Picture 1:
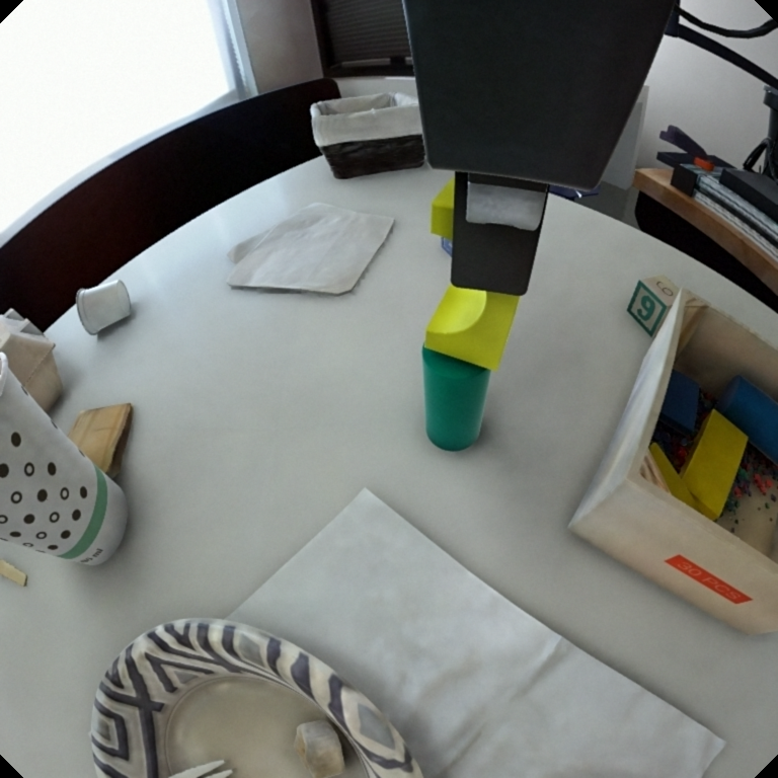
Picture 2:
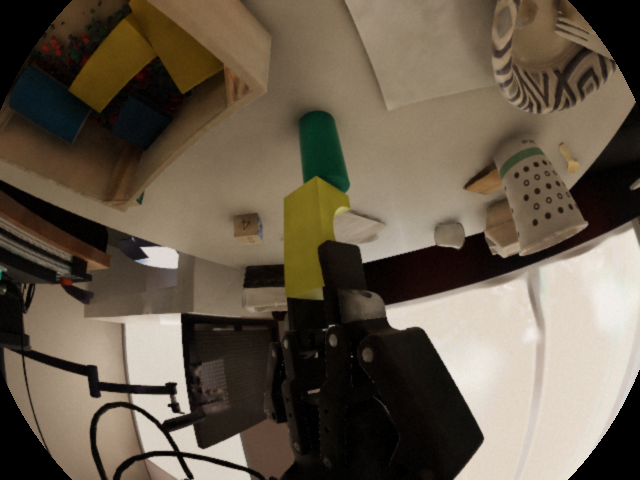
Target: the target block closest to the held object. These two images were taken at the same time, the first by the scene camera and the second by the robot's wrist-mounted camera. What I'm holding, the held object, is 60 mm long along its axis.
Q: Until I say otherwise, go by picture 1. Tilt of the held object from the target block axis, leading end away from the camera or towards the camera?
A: away
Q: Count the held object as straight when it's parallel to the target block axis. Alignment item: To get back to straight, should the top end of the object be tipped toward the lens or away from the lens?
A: The top end should be tipped 2° away from the lens.
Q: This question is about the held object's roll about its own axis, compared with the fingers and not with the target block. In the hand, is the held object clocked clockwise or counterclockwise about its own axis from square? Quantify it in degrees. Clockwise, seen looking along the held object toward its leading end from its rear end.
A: 12 degrees clockwise
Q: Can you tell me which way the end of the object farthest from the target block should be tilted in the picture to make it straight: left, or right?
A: Left
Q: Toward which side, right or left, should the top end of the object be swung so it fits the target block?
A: left
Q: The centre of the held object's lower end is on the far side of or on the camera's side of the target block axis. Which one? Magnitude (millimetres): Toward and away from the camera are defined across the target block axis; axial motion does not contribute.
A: 6.0 mm to the far side
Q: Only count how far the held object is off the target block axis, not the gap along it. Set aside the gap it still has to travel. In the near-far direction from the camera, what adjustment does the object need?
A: Move it nearer the camera.
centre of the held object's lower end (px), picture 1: (471, 333)
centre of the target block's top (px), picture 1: (457, 349)
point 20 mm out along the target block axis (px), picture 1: (459, 311)
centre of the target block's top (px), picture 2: (327, 188)
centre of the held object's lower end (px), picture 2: (316, 196)
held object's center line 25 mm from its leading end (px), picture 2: (319, 232)
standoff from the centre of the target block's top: 3.4 mm
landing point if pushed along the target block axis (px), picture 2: (315, 192)
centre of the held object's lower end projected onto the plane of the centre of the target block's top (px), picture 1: (470, 339)
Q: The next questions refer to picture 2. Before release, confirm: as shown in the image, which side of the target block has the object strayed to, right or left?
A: Left
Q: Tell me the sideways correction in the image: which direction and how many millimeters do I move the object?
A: Right, 7.5 mm
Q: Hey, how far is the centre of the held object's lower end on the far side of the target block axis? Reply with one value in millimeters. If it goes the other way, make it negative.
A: 1.9
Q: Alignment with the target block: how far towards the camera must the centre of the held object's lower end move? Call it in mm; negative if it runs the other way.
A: 1.9
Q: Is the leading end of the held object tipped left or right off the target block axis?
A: right
